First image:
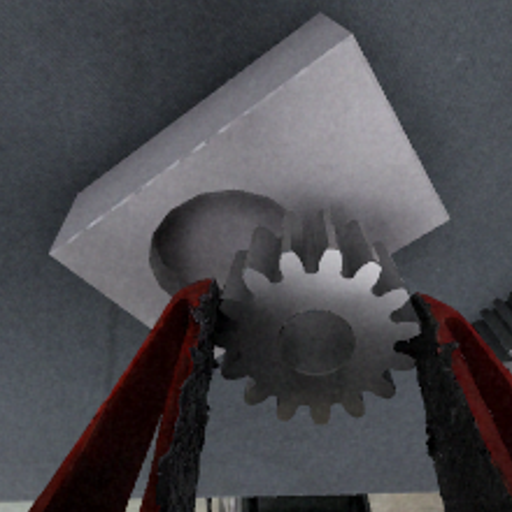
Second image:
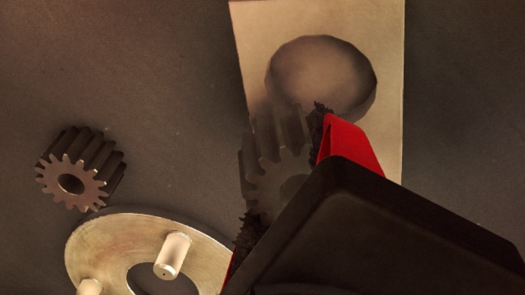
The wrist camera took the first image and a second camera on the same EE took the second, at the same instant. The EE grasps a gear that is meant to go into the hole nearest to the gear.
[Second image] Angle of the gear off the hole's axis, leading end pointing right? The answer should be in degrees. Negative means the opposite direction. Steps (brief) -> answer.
Leading end at (292, 148)
20 mm back along its center line: (299, 181)
If it were straight, that would be at (282, 182)
The difference has a component of 15.8 px right
At about 2.77 px/mm, that's 15.8 / 2.77 = 5.7 mm
Its back end leans asin(5.7 / 20) = 17° that way, so its leading end points left
Answer: -17
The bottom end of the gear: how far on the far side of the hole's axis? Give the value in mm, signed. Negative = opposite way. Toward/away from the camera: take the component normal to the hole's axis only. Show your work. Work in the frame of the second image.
The second image: leading end at (292, 148), hole at (319, 85)
The first image: leading end at (311, 286), hole at (229, 257)
Let g be the gap along the axis, d the offset away from the second image's camera, and s the offset to the right in the second image
s ≈ -4.1 mm
In the second image it looks 26.2 mm out along the axis: 0.54 g + 0.84 d + 0.01 s = 26.2
In the first image it looks 9.2 mm out along the axis: 0.61 g - 0.23 d - 0.76 s = 9.2
Solving: g = 17.5 mm, d = 20.0 mm
Answer: 20.0
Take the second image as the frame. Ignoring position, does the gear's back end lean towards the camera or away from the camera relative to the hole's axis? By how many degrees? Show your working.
Leading end at (292, 148)
20 mm back along its center line: (299, 181)
If it were straight, that would be at (282, 182)
The difference has a component of 3.6 px towards the camera
At about 2.02 px/mm, that's 3.6 / 2.02 = 1.8 mm
Its back end leans asin(1.8 / 20) = 5° that way, so its leading end points away from the camera
Answer: 5° towards
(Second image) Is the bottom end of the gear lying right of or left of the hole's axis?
Left
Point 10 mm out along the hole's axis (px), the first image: (231, 280)
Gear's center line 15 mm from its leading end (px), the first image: (314, 317)
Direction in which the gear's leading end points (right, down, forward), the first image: [0.02, -0.34, 0.94]
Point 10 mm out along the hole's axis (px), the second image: (316, 99)
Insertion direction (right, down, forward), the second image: [0.21, -0.62, 0.76]
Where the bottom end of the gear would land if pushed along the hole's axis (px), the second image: (299, 122)
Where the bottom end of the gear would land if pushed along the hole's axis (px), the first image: (299, 246)
